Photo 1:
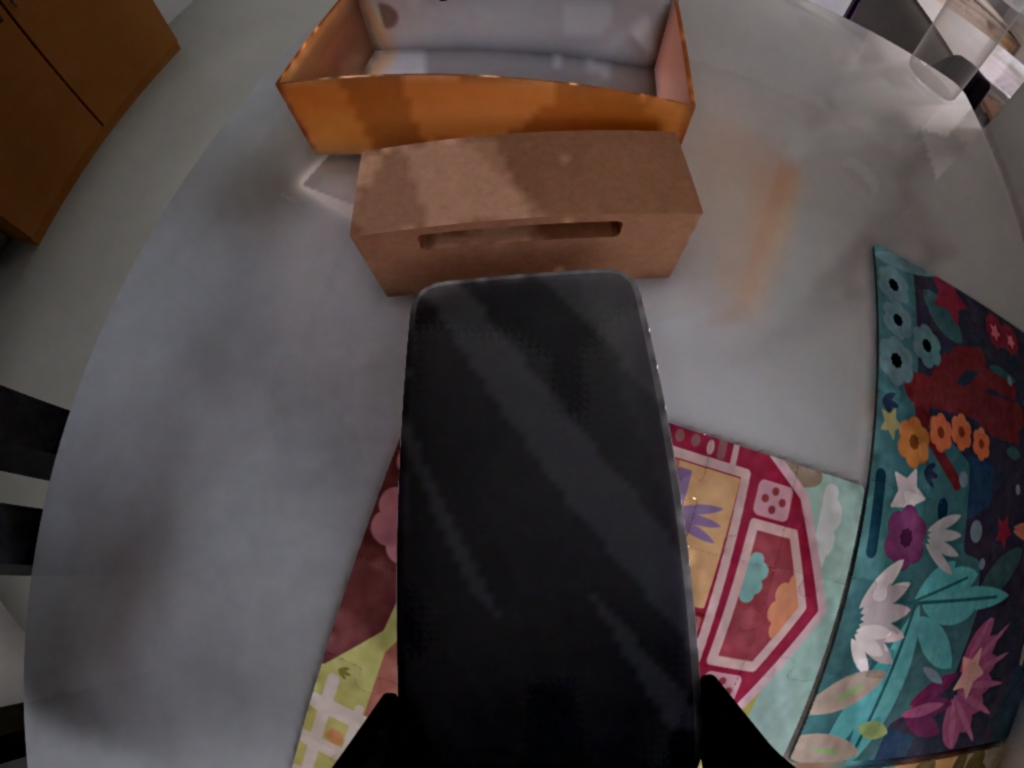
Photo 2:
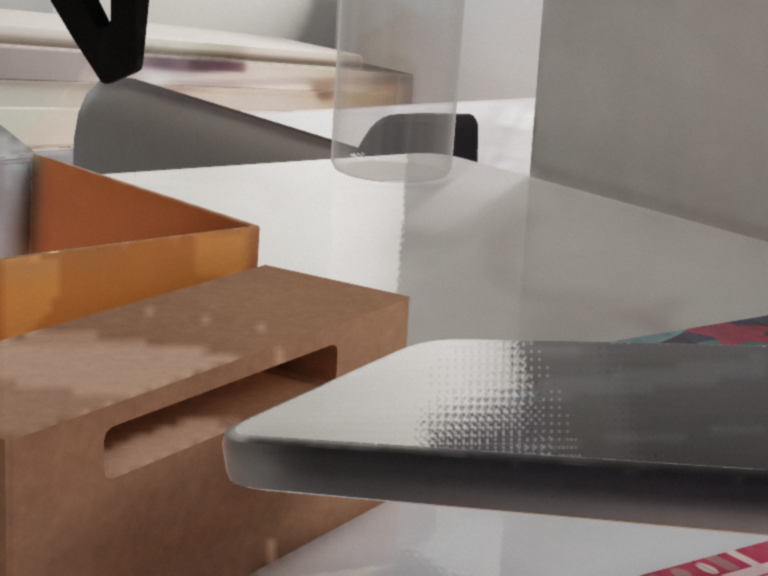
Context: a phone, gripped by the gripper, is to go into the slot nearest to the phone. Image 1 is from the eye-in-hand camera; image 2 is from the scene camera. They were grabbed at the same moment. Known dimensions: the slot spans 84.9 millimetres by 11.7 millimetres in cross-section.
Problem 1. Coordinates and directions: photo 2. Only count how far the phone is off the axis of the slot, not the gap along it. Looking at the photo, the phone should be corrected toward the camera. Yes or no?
No
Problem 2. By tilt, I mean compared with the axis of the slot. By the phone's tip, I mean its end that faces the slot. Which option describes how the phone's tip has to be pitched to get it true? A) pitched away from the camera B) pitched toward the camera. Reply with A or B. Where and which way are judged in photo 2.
B
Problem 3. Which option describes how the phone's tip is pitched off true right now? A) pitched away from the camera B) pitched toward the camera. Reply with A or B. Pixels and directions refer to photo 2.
A
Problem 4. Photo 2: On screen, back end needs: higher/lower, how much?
Lower, 9.7°
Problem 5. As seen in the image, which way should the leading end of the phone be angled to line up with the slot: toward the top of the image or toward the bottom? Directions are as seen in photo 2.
top
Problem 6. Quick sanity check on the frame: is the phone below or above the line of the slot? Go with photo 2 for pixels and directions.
Above
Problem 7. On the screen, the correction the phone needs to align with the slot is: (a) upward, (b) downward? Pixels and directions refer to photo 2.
(b) downward
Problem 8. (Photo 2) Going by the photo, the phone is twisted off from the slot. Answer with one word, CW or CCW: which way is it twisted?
CCW
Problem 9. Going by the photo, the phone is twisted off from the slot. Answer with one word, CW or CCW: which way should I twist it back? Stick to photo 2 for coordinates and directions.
CW
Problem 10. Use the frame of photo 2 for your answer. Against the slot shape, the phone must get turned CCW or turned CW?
CW
